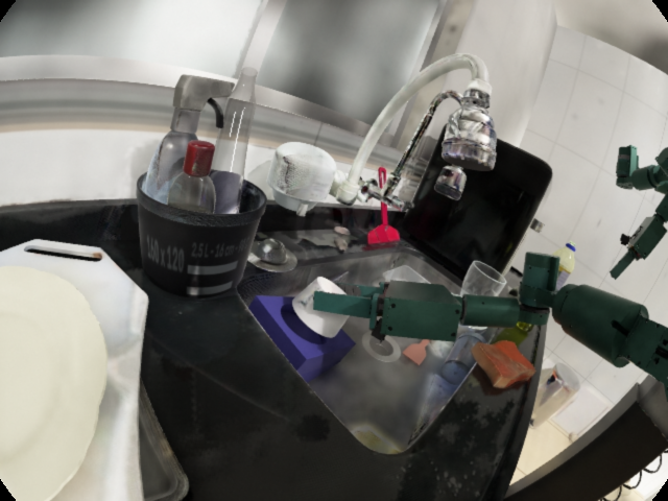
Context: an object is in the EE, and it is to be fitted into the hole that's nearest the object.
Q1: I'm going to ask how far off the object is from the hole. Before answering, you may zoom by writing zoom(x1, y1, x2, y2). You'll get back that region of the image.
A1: zoom(270, 260, 380, 370)
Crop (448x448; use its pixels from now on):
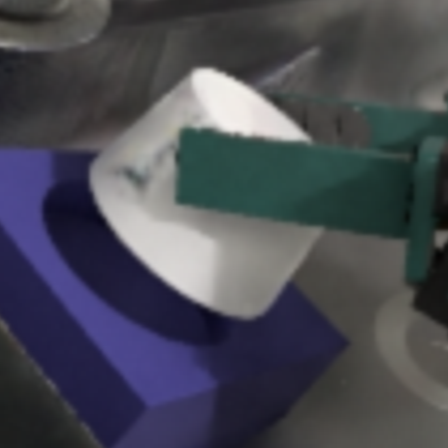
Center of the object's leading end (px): x=180, y=234
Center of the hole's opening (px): x=142, y=259
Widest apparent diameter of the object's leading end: 228 px
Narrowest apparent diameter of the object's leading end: 86 px
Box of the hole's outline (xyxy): [41, 179, 237, 346]
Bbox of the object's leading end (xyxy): [88, 155, 269, 318]
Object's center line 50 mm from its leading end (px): x=270, y=134
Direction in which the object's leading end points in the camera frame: [-0.63, 0.76, 0.16]
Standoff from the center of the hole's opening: 0.0162 m
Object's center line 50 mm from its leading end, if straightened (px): x=263, y=130
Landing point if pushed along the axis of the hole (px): x=155, y=266
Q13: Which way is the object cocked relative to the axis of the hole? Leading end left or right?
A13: Left
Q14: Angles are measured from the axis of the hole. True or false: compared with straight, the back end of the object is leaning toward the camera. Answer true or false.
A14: false
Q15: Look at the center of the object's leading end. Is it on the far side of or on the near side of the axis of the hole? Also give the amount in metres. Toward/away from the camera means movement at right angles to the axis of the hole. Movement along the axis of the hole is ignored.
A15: Hard to tell from this view: somewhere between 0.0060 m to the near side and 0.0090 m to the far side. A closer look or another angle would help.
